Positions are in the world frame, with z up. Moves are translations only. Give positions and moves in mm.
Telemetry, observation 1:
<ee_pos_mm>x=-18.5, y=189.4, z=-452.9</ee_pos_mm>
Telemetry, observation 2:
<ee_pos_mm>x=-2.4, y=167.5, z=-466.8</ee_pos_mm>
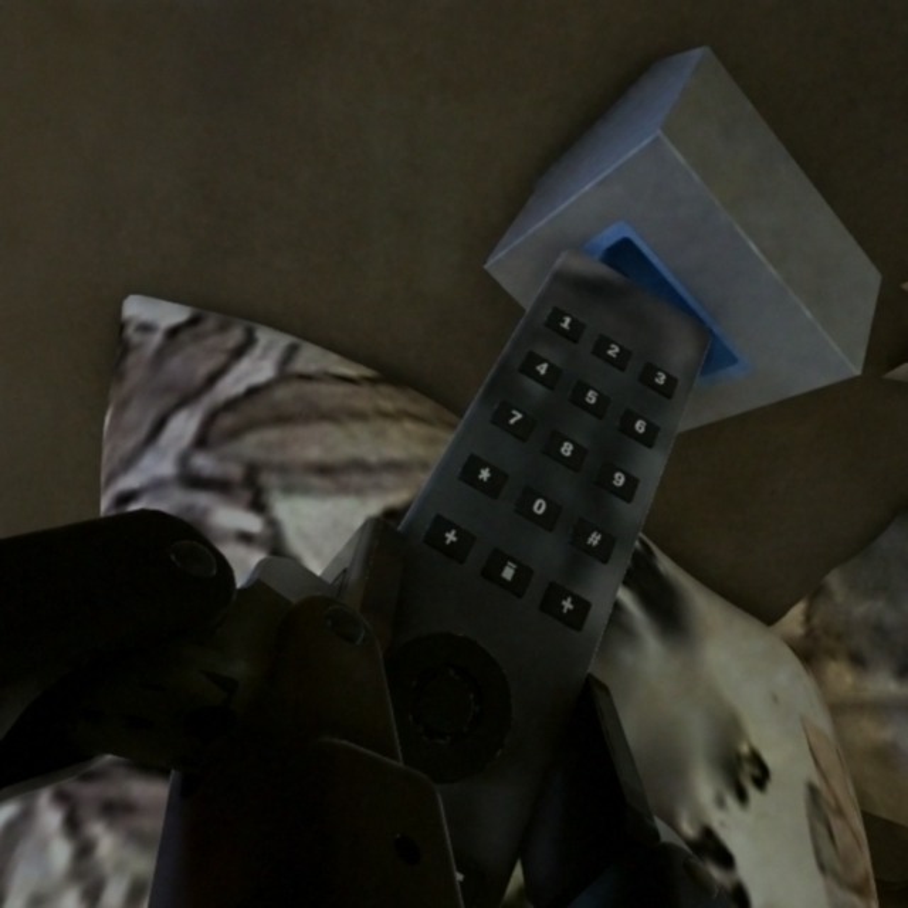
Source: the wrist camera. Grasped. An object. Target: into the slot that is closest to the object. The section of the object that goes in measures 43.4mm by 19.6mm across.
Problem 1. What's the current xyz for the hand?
x=-2.4, y=167.5, z=-466.8
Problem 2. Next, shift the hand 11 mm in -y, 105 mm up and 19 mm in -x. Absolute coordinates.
x=-21.4, y=156.5, z=-361.8
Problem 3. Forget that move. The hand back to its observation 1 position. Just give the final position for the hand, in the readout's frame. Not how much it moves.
x=-18.5, y=189.4, z=-452.9
